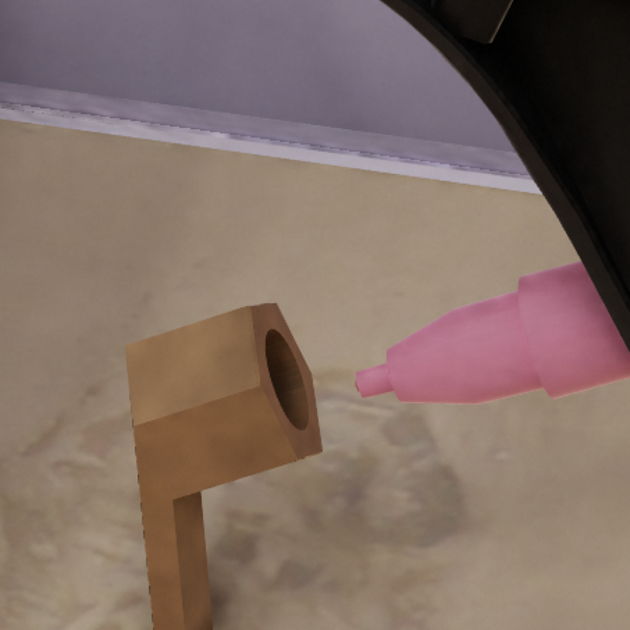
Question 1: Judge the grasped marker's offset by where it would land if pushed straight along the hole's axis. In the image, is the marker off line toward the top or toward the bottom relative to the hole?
Toward the bottom
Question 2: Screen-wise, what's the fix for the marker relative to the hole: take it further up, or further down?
Take it further up on the screen.
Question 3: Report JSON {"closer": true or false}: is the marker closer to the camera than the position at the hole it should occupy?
{"closer": true}
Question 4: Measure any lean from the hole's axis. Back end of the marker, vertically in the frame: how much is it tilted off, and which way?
2.5°, down
